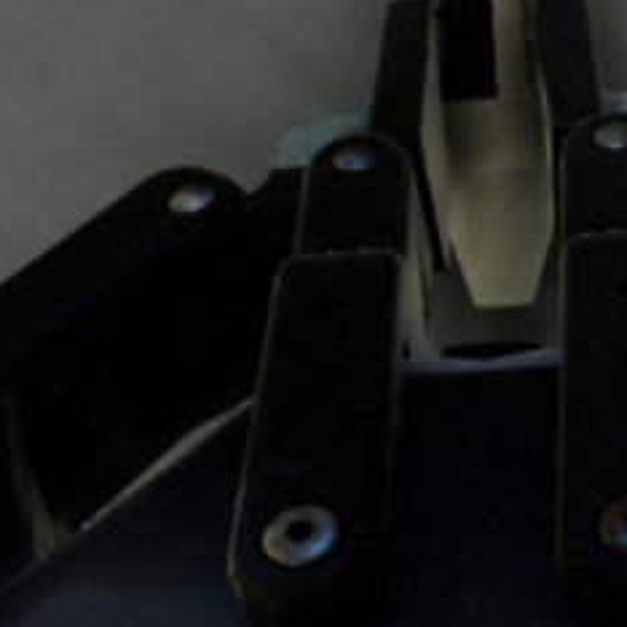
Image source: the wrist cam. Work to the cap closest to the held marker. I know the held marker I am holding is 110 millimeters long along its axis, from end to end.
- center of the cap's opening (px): [492, 350]
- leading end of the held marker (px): [504, 303]
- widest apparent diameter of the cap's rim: 102 px
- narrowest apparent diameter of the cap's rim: 12 px
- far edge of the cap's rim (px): [492, 344]
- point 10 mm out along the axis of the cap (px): [489, 281]
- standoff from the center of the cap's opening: 6.8 mm
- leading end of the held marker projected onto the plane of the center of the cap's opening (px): [505, 351]
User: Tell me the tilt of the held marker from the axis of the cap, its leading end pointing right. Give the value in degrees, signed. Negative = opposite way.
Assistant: 0
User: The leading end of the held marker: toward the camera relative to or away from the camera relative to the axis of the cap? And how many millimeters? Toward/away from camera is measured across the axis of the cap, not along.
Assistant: Can't tell exactly from this view: somewhere between 5.0 mm toward and 8.0 mm away. I'd look again from closer, or from another side.
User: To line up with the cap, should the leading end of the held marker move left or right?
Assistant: left
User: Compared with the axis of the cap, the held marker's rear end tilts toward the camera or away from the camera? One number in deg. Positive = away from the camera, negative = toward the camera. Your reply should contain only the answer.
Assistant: 0
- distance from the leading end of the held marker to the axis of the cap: 2.8 mm
